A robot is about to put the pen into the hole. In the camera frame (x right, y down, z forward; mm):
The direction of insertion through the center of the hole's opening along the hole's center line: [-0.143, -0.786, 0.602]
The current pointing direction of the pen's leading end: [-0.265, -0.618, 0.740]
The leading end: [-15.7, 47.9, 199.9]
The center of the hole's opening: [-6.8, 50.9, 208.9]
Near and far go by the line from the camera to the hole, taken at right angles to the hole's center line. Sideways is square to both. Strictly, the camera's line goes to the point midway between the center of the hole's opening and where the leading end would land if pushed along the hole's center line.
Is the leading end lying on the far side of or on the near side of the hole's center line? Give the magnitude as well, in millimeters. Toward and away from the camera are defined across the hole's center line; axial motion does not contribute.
near side, 9.0 mm
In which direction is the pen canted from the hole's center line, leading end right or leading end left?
left
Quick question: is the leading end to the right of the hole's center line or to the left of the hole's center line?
left
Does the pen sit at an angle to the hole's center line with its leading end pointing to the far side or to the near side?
far side
